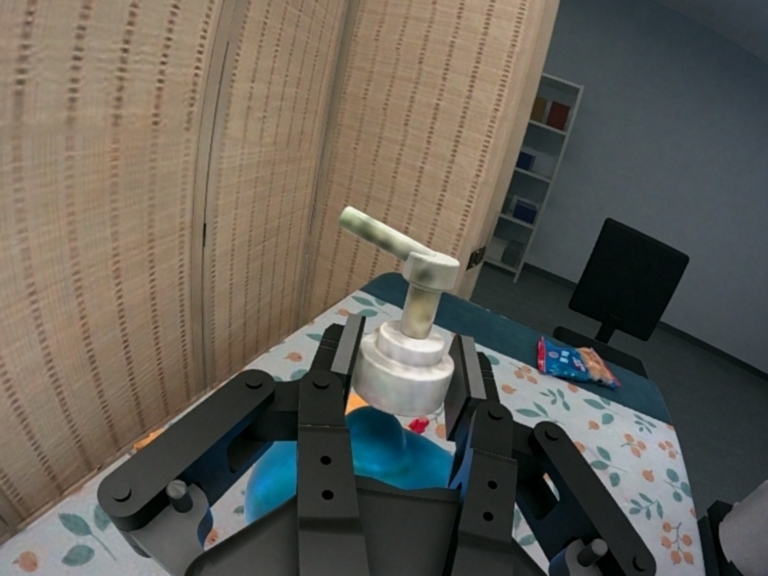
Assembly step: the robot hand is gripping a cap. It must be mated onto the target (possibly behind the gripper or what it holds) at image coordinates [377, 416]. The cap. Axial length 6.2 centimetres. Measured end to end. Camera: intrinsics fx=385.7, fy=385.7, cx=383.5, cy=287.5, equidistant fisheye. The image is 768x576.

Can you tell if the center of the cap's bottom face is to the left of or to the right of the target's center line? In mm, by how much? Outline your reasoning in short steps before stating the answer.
Lower end at (397, 389), target at (377, 416)
Gap along the axis ≈ 17.0 mm
Pushed straight on, it lands at (386, 419)
Its miss has a component of 8.9 px right
Scale that way ≈ 2.45 px/mm
Offset = 8.9 / 2.45 = 3.6 mm
=> 3.6 mm right
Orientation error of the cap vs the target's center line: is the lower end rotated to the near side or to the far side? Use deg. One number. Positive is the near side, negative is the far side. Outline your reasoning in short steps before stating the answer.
If it were straight, the cap would be seen about 50° from end-on
It's seen about 59° from end-on
Its upper end leans 59 - 50 = 9° to the far side, so its lower end points to the near side
=> 9
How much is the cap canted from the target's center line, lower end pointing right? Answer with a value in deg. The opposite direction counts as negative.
3
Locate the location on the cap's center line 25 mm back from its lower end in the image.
(414, 331)
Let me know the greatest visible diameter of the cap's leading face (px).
94
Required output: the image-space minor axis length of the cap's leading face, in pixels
49
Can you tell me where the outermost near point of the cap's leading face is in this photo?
(388, 414)
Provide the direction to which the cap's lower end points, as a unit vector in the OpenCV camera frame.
[-0.22, 0.93, 0.29]
